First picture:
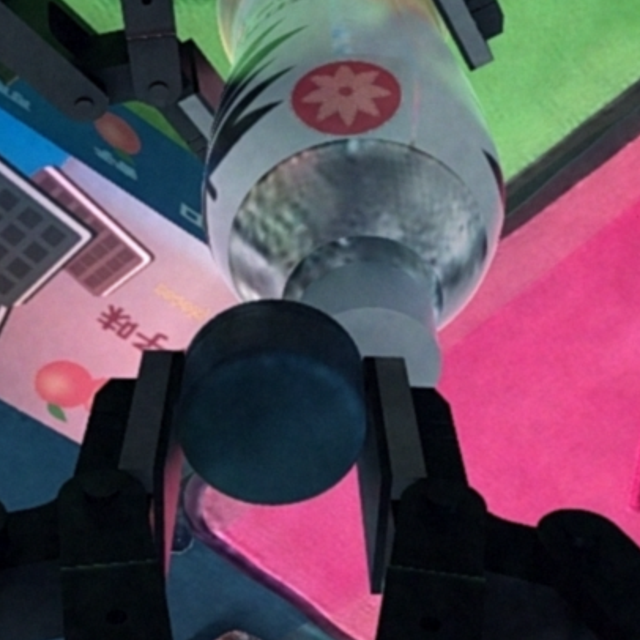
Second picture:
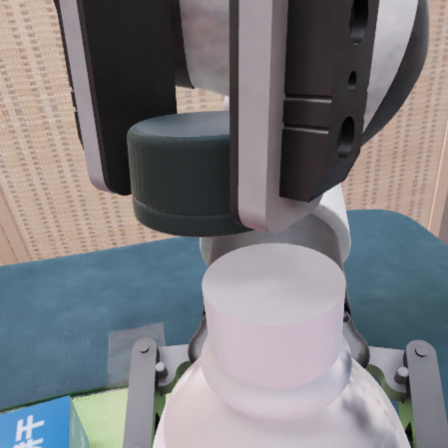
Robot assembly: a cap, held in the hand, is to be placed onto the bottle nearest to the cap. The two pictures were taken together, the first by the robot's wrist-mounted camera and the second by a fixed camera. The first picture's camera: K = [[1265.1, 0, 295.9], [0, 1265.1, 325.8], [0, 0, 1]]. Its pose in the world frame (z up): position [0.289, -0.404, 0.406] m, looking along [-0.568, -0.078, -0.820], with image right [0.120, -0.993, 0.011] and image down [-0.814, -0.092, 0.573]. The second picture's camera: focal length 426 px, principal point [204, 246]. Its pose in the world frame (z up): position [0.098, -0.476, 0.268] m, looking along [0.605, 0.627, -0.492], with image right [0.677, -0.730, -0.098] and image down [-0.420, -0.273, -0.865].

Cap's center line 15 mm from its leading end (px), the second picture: [206, 135]
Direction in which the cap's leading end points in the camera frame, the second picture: [0.05, 0.90, 0.43]

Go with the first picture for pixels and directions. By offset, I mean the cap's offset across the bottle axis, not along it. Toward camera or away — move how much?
6.1 mm away from the camera.

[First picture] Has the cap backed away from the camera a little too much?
No
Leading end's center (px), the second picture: [209, 207]
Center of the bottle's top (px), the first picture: [368, 368]
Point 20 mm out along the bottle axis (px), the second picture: [269, 179]
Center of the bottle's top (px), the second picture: [271, 277]

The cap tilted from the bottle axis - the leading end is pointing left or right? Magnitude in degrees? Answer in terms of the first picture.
Left, 0.2°
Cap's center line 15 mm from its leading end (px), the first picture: [272, 426]
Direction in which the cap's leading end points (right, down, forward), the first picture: [-0.01, -0.50, 0.87]

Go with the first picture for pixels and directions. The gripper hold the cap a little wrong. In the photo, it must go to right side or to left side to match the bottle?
Right side

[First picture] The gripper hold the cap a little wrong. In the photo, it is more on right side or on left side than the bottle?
Left side
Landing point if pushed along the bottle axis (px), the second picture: [213, 245]
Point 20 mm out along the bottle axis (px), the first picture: [374, 439]
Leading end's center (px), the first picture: [272, 377]
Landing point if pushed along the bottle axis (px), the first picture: [272, 345]

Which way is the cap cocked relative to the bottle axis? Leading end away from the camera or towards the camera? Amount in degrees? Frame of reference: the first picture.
Away, 4.9°

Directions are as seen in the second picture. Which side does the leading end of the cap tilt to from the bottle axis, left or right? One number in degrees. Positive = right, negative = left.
-2.7

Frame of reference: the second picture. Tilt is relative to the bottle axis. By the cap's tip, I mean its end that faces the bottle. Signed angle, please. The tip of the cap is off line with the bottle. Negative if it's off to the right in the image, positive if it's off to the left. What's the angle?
2.7°
